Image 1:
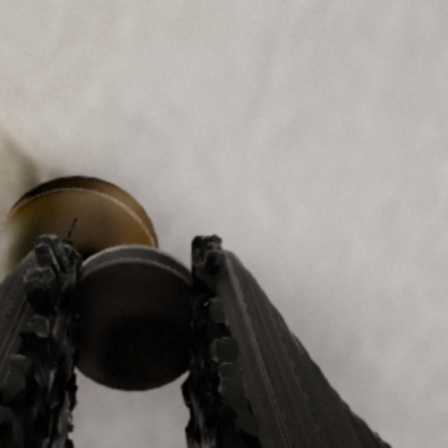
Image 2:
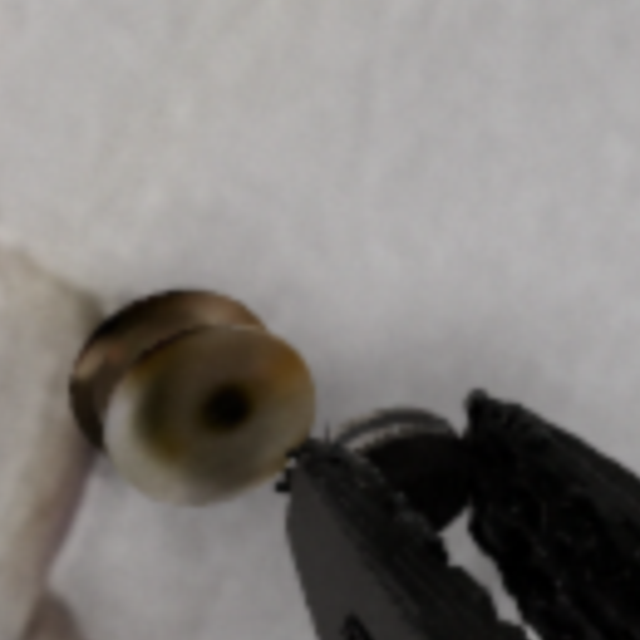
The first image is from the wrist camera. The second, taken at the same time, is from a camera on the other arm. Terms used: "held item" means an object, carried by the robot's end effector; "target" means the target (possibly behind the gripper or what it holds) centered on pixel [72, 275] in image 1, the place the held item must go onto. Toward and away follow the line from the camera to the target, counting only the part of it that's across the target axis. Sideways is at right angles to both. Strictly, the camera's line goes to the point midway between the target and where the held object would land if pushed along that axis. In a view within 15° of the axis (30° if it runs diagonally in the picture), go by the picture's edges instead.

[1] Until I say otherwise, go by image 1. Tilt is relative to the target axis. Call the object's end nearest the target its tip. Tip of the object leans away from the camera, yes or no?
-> No
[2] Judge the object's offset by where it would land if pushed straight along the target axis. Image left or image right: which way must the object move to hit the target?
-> Image left
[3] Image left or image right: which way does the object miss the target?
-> Image right
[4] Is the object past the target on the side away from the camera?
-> No
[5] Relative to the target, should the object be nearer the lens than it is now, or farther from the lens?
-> Farther
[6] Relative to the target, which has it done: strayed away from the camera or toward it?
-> toward
